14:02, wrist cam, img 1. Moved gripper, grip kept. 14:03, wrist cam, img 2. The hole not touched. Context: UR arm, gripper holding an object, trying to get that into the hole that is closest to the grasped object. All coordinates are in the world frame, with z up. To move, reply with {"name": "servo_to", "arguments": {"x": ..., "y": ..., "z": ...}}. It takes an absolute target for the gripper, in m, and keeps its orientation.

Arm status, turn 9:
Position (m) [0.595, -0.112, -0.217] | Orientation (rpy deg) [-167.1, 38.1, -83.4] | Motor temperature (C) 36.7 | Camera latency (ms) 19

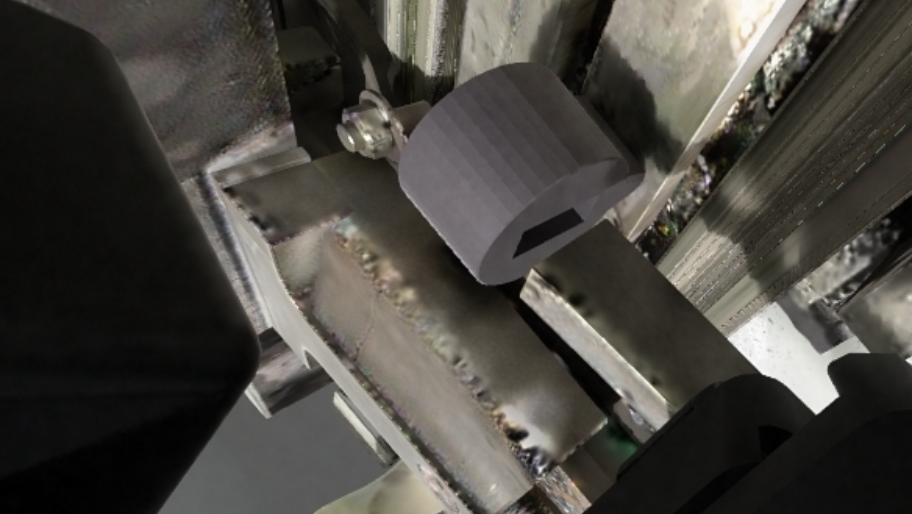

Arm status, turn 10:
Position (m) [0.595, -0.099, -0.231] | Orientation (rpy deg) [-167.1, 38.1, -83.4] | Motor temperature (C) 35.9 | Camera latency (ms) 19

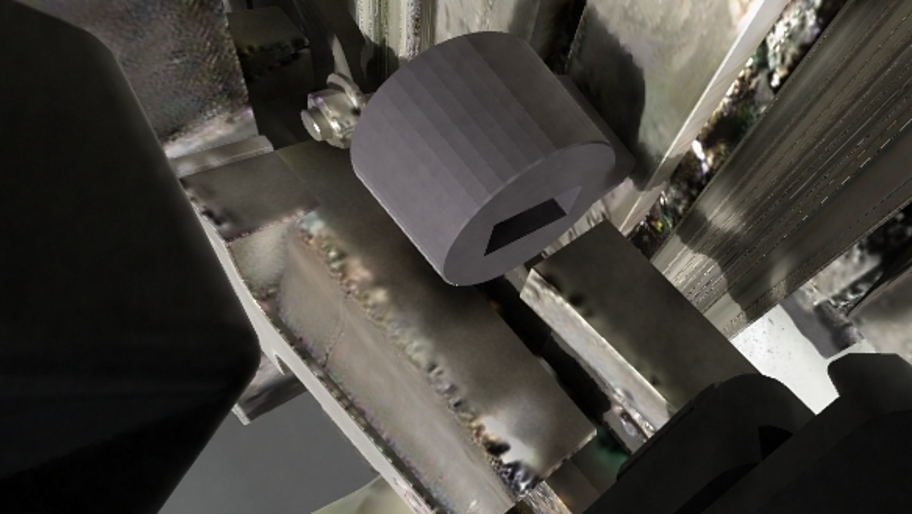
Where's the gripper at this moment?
[0.595, -0.099, -0.231]
